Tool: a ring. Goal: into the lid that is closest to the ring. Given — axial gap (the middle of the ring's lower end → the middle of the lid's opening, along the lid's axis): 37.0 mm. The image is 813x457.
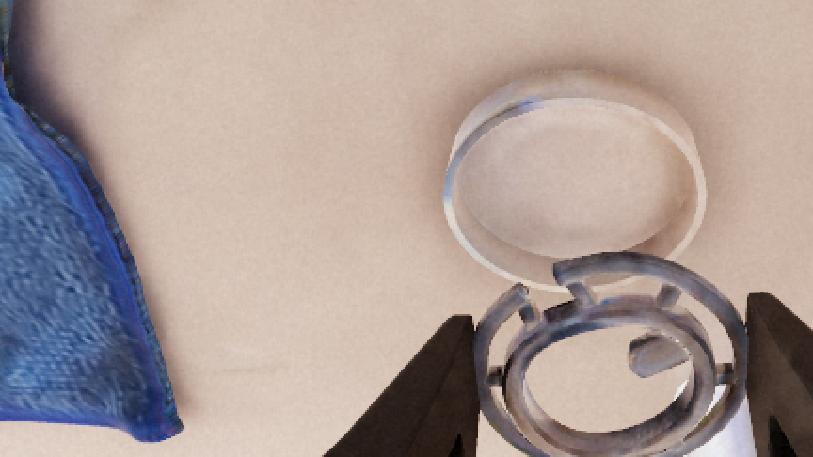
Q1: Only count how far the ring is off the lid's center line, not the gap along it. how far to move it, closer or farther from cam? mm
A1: farther, 5 mm
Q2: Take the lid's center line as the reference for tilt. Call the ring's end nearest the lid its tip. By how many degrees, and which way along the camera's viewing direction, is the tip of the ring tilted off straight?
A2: 8° away from the camera
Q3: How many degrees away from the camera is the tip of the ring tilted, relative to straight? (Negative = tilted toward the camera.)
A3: 8°
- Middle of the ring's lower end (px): (604, 362)
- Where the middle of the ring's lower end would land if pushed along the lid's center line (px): (595, 181)
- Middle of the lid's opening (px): (574, 203)
